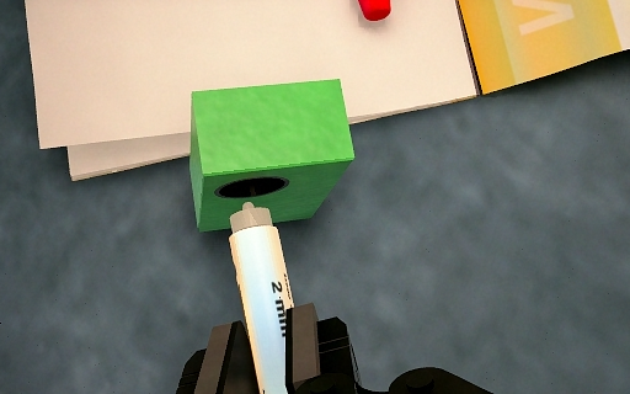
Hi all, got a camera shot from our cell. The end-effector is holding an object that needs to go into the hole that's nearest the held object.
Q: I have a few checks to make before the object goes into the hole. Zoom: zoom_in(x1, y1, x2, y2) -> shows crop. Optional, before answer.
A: zoom_in(120, 170, 340, 390)
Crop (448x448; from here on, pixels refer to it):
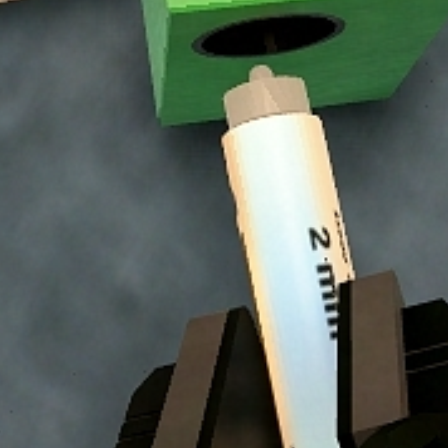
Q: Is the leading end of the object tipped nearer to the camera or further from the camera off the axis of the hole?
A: Further
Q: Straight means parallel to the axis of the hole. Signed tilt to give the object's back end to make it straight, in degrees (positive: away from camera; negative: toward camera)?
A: +3.7°
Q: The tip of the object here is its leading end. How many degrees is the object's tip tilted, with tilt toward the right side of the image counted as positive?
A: -2.7°
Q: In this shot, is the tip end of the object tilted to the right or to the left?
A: It's tilted to the left.
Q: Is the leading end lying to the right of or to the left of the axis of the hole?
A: Left
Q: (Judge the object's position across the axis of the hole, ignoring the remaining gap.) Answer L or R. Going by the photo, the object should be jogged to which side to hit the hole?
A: R
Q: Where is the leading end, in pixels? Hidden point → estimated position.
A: [259, 65]
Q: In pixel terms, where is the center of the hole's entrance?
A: [269, 36]
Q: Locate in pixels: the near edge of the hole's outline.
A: [266, 18]
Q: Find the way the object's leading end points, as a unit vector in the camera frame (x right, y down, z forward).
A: [-0.21, -0.93, 0.29]
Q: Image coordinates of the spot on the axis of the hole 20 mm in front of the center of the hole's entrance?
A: [291, 182]
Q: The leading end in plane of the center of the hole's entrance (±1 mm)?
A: No
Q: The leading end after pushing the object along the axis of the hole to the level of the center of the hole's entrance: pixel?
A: [255, 39]
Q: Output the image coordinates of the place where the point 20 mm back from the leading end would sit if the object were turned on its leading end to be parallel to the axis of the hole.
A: [281, 212]
